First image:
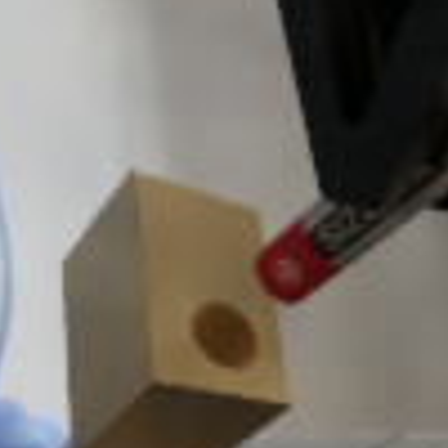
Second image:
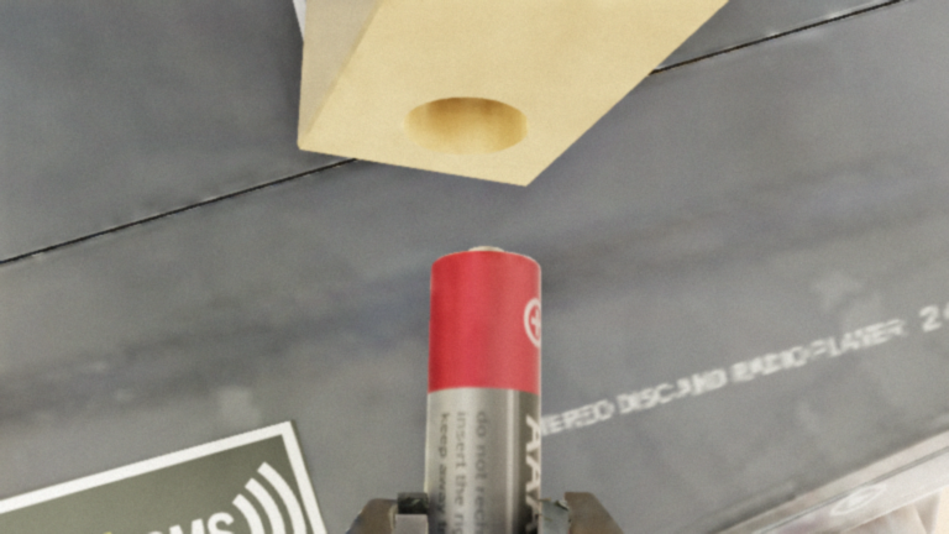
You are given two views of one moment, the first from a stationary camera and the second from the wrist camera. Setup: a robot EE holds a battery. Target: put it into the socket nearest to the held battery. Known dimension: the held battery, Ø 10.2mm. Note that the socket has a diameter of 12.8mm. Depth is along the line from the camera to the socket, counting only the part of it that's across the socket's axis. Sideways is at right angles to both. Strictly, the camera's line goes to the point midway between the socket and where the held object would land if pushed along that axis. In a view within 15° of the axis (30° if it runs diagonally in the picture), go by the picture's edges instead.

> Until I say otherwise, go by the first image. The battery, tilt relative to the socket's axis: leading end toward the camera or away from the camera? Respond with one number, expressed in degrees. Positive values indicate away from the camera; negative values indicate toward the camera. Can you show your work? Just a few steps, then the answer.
If it were straight, the battery would be seen about 50° from end-on
It's seen about 48° from end-on
Its back end leans 50 - 48 = 2° toward the camera, so its leading end points away from the camera
Answer: 2
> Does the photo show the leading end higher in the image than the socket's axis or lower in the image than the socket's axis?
Higher
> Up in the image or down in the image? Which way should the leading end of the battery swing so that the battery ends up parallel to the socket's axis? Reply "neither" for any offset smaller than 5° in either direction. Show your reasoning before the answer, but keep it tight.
Leading end at (276, 280)
20 mm back along its center line: (357, 213)
If it were straight, that would be at (355, 206)
The difference has a component of 7.3 px down in the image
At about 7.13 px/mm, that's 7.3 / 7.13 = 1.0 mm
Its back end leans asin(1.0 / 20) = 3° that way, so its leading end points up in the image
Answer: neither
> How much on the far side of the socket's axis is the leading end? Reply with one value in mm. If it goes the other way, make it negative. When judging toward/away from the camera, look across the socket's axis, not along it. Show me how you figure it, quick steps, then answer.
The first image: leading end at (276, 280), socket at (225, 335)
The second image: leading end at (486, 251), socket at (465, 127)
Let g be the gap along the axis, d the offset away from the first image's camera, and s the offset downward in the first image
s ≈ -1.0 mm
In the first image it looks 11.7 mm out along the axis: 0.71 g + 0.7 d = 11.7
In the second image it looks 11.5 mm out along the axis: 0.89 g - 0.18 d + 0.41 s = 11.5
Solving: g = 13.9 mm, d = 2.6 mm
Answer: 2.6
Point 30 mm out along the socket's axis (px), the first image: (335, 234)
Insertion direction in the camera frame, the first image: [-0.59, 0.43, 0.68]
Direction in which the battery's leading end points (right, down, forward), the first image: [-0.61, 0.37, 0.70]
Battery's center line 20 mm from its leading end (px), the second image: (482, 466)
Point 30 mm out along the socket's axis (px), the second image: (463, 425)
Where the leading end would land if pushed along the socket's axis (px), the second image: (486, 118)
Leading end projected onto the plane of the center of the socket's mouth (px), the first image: (229, 323)
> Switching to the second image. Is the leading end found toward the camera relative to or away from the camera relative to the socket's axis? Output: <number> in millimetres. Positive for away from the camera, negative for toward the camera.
-2.0
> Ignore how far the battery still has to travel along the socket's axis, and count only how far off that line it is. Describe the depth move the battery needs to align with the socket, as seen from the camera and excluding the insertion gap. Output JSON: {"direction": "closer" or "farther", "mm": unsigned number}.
{"direction": "farther", "mm": 2.0}
